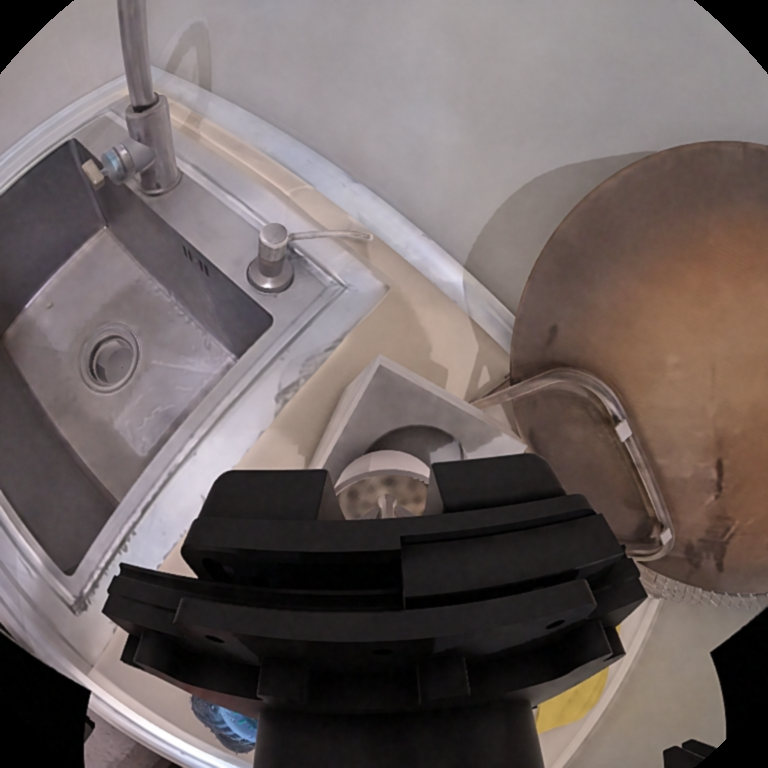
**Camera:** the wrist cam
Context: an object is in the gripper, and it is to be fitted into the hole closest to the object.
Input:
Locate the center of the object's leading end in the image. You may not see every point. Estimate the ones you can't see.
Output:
(387, 497)
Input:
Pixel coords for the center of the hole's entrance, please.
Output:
(414, 478)
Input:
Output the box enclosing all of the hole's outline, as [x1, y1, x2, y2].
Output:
[357, 424, 470, 524]
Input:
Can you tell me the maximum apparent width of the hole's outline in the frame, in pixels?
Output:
114
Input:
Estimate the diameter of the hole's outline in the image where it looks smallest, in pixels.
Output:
98
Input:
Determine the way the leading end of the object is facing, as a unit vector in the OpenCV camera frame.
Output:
[-0.02, -0.19, 0.98]
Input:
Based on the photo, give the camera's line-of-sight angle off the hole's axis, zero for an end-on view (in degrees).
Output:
30
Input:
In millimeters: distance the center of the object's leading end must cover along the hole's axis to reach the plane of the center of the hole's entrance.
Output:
2 mm
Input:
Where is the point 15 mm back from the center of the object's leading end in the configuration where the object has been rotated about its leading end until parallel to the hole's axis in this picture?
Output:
(387, 512)
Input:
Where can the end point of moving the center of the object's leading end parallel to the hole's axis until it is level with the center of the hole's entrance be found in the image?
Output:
(387, 495)
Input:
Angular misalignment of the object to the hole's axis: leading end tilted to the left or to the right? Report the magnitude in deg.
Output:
0°
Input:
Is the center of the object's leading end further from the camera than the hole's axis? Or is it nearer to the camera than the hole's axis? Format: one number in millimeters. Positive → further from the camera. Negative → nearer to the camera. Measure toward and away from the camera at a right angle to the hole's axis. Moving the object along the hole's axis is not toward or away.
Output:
9
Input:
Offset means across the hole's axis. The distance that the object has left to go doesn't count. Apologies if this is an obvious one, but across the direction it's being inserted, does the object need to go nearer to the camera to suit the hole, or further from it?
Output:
nearer
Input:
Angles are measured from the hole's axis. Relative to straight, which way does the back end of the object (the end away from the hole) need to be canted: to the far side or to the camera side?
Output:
Far side
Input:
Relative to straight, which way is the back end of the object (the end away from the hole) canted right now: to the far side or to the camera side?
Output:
Camera side
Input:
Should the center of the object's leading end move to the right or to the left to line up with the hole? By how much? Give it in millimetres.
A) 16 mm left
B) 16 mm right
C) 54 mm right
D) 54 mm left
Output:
B
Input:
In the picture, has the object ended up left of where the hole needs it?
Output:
Yes
